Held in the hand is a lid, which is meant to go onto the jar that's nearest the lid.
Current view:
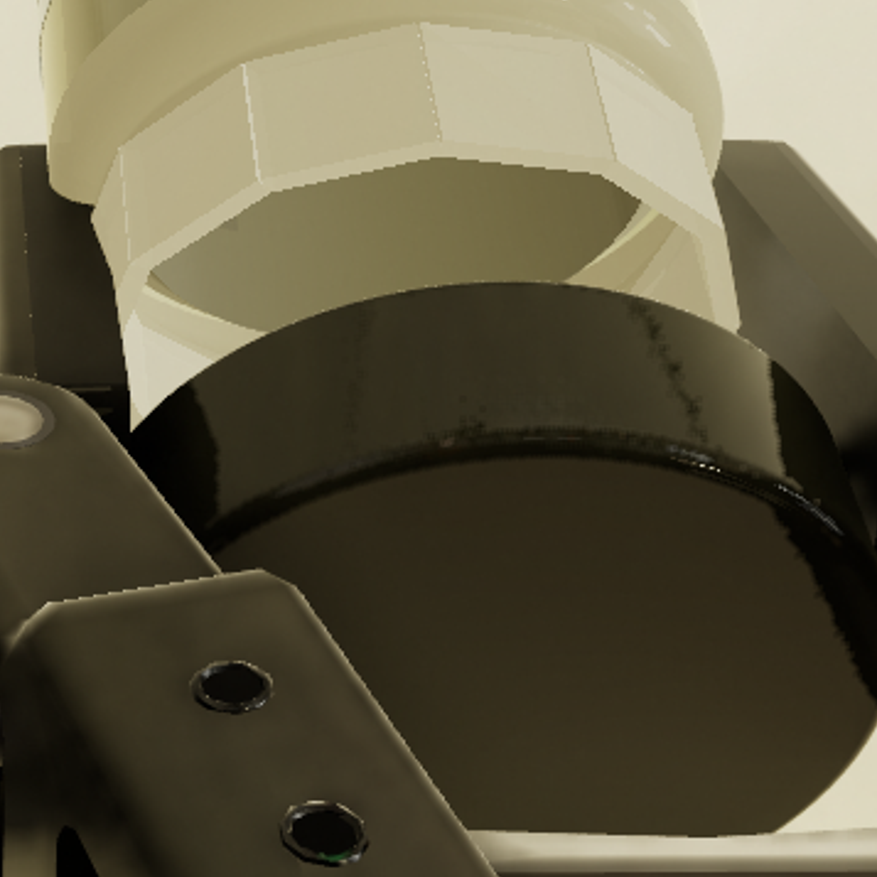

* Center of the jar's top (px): (412, 343)
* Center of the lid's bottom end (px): (454, 547)
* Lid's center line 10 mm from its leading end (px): (484, 688)
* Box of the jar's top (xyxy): [94, 145, 738, 505]
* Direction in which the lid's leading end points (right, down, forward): [0.00, -0.64, 0.77]
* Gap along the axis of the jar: 11 mm
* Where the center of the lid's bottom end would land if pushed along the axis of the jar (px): (427, 394)
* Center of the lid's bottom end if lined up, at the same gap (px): (439, 498)

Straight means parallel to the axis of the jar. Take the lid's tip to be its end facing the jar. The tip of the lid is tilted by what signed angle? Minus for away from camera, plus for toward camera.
-10°

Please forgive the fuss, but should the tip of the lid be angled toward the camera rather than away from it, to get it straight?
Yes

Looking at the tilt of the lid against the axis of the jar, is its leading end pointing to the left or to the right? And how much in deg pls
1° left

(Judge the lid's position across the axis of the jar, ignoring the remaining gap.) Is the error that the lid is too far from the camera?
Yes

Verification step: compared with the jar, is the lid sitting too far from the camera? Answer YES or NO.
YES
